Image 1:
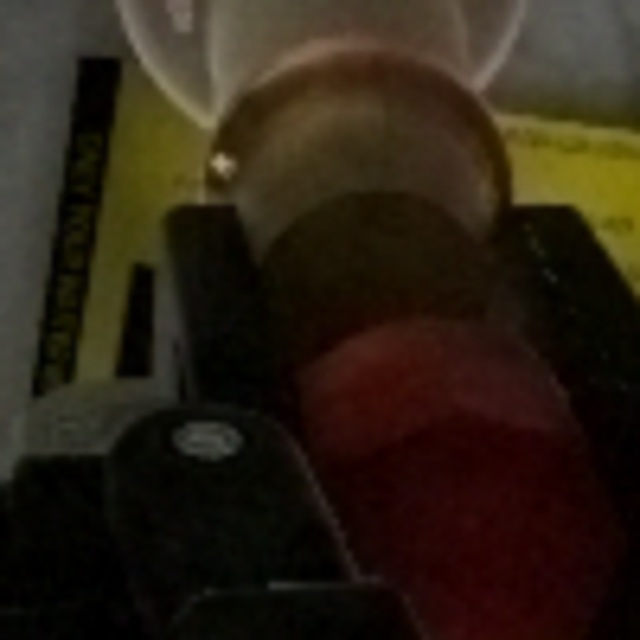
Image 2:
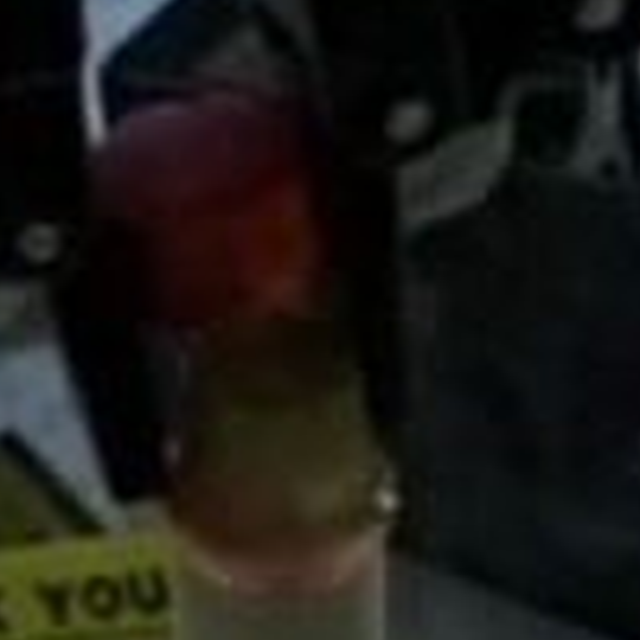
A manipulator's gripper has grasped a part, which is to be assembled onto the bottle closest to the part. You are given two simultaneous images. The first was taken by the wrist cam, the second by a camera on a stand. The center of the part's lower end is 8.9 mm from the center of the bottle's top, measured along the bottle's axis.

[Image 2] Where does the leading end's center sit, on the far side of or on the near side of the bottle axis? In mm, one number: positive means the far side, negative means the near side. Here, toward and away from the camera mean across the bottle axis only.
7

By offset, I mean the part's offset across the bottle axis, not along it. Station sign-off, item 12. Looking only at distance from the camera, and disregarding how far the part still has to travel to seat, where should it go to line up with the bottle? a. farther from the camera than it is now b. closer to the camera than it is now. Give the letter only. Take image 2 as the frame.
b

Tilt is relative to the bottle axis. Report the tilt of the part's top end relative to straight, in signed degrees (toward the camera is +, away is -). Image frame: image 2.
+4°

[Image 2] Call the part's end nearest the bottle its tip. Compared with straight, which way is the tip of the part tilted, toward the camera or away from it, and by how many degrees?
Away from the camera, 4°

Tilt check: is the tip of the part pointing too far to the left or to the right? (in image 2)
right

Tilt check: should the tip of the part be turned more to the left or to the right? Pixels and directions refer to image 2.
left
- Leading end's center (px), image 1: [417, 461]
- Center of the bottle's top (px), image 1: [371, 300]
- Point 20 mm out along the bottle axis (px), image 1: [389, 437]
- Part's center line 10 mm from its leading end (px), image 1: [444, 532]
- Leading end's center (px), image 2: [205, 262]
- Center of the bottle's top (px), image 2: [267, 360]
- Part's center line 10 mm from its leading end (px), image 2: [191, 193]
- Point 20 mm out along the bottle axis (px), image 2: [263, 211]
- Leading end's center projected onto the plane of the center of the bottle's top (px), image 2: [209, 325]
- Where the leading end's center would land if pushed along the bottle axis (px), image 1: [408, 400]

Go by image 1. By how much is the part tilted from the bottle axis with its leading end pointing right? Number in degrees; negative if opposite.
-7

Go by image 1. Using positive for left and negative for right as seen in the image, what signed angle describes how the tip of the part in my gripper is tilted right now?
7°
